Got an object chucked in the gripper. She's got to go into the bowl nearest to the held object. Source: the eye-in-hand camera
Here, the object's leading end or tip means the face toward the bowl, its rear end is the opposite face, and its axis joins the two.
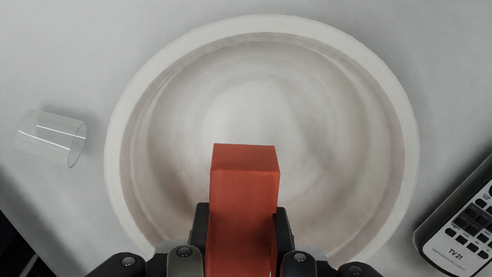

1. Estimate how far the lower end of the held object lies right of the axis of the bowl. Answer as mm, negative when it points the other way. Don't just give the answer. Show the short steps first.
Leading end at (240, 199), bowl at (263, 176)
Gap along the axis ≈ 1.0 mm
Pushed straight in, it lands at (240, 198)
Its miss has a component of 25.6 px left
Scale that way ≈ 2.01 px/mm
Offset = 25.6 / 2.01 = 12.7 mm
So: -12.7
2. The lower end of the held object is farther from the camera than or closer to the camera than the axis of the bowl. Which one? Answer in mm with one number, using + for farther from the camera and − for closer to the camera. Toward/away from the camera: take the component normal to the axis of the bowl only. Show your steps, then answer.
Leading end at (240, 199), bowl at (263, 176)
Gap along the axis ≈ 1.0 mm
Pushed straight in, it lands at (240, 198)
Its miss has a component of 18.9 px farther from the camera
Scale that way ≈ 1.77 px/mm
Offset = 18.9 / 1.77 = 10.7 mm
So: 10.7
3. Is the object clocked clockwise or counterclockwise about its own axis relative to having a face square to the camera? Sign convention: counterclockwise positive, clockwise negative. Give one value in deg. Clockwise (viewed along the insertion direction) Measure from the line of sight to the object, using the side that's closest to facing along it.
-5
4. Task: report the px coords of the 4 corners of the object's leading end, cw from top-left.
(213, 142), (274, 145), (264, 250), (209, 248)
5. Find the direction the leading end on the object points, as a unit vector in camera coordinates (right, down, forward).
[-0.02, -0.37, 0.93]
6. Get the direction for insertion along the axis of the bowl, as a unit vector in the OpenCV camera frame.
[-0.04, -0.38, 0.92]
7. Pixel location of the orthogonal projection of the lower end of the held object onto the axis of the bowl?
(264, 177)
